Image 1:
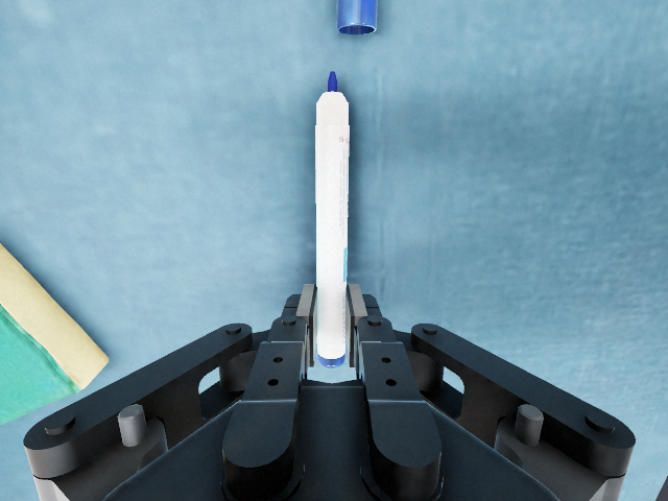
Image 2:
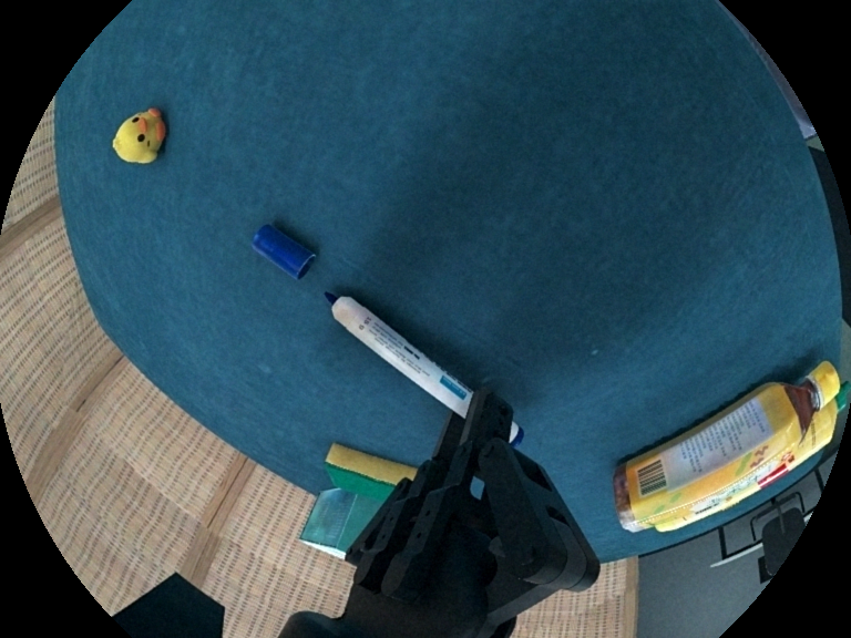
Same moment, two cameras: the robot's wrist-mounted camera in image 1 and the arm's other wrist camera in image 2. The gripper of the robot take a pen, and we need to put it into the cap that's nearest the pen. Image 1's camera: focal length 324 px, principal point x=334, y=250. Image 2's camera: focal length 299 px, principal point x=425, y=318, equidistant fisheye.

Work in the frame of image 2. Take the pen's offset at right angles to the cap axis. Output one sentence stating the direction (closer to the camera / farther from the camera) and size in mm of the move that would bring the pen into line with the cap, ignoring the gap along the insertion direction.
Move it 7.5 mm closer to the camera.
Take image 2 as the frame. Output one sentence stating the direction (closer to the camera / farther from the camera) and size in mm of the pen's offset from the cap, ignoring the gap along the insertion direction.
The pen is 7.5 mm farther from the camera.
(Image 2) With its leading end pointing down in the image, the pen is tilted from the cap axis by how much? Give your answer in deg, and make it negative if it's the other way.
-5.2
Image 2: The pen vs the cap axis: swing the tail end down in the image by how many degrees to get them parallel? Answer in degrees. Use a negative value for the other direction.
-5.2
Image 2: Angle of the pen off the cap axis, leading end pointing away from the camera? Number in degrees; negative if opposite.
5.1
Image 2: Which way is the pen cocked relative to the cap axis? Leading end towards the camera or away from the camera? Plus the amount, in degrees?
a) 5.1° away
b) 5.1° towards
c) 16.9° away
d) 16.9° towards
a
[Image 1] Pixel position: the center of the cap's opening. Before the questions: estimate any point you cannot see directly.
x=356, y=30
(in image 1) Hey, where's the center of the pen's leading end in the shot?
x=332, y=71
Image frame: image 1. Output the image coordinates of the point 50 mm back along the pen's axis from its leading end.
x=332, y=197
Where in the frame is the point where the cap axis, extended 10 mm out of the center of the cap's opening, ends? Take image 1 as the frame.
x=355, y=60
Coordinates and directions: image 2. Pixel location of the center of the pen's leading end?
x=324, y=293
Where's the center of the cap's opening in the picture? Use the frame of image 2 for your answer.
x=306, y=267
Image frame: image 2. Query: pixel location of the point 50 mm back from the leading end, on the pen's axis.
x=402, y=354
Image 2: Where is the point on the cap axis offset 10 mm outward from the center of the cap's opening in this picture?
x=322, y=278
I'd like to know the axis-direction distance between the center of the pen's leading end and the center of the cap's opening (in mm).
13.8 mm
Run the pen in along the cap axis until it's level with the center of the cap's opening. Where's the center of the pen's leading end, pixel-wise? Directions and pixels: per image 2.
x=303, y=278
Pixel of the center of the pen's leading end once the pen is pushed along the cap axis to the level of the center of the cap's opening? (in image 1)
x=332, y=31
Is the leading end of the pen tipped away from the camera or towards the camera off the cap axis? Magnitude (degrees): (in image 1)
Away, 7.3°
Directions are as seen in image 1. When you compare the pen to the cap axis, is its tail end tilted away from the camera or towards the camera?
Towards
